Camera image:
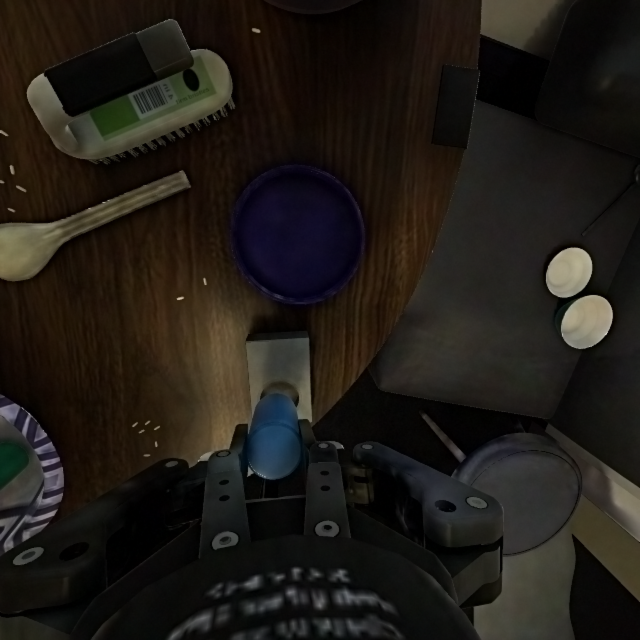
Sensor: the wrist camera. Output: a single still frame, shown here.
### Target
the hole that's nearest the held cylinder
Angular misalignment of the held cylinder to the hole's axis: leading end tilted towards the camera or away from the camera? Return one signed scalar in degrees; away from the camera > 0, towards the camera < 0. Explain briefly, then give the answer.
Leading end at (275, 413)
50 mm back along its center line: (274, 443)
If it were straight, that would be at (273, 462)
The difference has a component of 17.6 px towards the camera
At about 1.63 px/mm, that's 17.6 / 1.63 = 10.8 mm
Its rear end leans asin(10.8 / 50) = 12° that way, so its leading end points away from the camera
So: 12

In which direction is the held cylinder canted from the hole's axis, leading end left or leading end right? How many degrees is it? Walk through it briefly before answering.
Leading end at (275, 413)
50 mm back along its center line: (274, 443)
If it were straight, that would be at (273, 462)
The difference has a component of 0.6 px right
At about 1.89 px/mm, that's 0.6 / 1.89 = 0.3 mm
Its rear end leans asin(0.3 / 50) = 0° that way
So: 0°
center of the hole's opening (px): (279, 399)
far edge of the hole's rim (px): (279, 416)
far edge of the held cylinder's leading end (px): (274, 434)
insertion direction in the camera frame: [-0.11, -0.23, 0.97]
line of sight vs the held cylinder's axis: 18°
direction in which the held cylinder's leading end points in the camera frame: [-0.13, -0.02, 0.99]
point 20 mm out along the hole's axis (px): (279, 412)
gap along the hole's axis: 25.7 mm
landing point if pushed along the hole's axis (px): (276, 396)
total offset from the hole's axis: 3.5 mm
